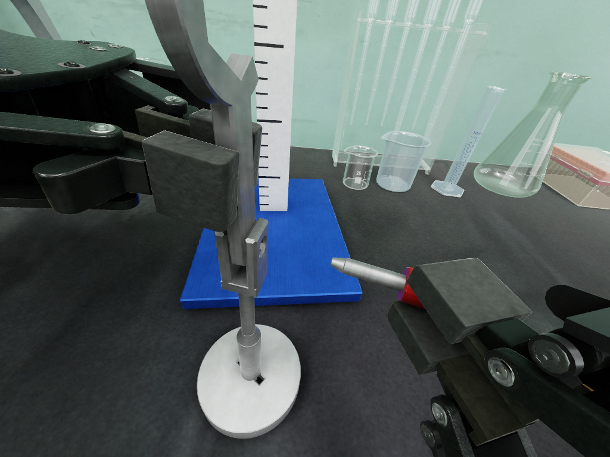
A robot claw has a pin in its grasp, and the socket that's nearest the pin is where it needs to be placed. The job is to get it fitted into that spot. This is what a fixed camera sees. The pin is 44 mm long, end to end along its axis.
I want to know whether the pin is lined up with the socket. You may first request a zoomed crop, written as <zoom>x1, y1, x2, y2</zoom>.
<zoom>140, 170, 390, 420</zoom>
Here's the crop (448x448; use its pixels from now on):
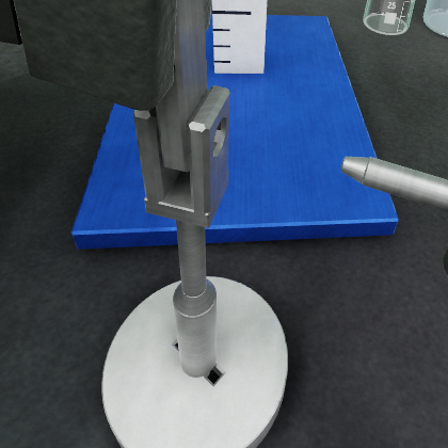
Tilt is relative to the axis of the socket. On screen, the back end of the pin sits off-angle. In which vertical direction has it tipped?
Down
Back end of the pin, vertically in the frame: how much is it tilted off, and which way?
3.9°, down
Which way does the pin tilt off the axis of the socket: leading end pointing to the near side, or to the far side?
far side
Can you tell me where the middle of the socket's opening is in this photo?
[219, 136]
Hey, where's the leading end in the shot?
[342, 163]
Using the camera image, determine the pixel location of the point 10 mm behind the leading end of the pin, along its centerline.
[399, 181]
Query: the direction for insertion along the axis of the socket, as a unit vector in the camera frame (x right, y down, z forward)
[-0.97, -0.22, 0.10]
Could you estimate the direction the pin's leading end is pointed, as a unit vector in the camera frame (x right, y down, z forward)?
[-0.94, -0.27, 0.19]
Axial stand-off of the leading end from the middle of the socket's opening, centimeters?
2.20 cm
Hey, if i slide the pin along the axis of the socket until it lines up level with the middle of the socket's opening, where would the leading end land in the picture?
[220, 134]
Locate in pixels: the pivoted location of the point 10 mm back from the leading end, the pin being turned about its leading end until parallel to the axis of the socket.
[400, 177]
